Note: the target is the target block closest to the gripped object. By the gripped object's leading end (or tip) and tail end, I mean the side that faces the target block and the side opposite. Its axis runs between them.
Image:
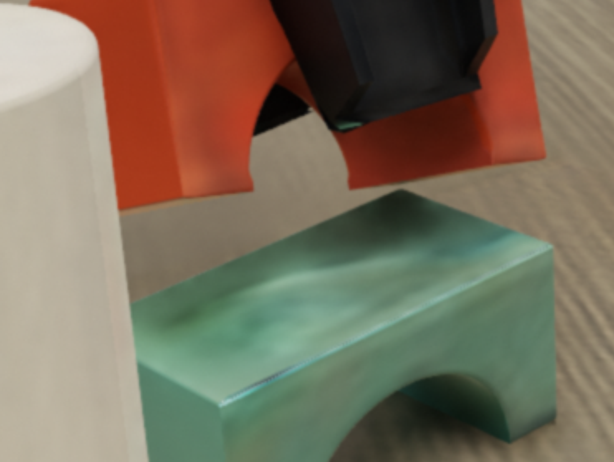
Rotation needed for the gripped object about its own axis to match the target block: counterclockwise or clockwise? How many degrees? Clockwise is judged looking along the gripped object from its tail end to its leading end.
counterclockwise, 2 deg
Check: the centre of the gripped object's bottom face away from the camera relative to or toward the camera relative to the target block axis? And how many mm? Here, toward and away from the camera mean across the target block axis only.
away, 3 mm
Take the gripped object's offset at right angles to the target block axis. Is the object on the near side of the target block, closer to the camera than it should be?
No
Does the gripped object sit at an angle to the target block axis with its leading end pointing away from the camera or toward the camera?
toward
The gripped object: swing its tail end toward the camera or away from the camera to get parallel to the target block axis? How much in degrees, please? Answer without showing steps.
toward, 25 deg
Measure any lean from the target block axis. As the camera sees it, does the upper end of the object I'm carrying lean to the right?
No
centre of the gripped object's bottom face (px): [306, 190]
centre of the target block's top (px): [321, 282]
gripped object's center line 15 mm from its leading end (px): [291, 78]
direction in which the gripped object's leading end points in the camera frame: [0.13, 0.99, 0.04]
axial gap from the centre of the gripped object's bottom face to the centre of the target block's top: 12 mm
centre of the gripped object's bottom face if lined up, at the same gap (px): [315, 199]
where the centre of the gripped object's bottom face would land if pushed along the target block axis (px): [311, 272]
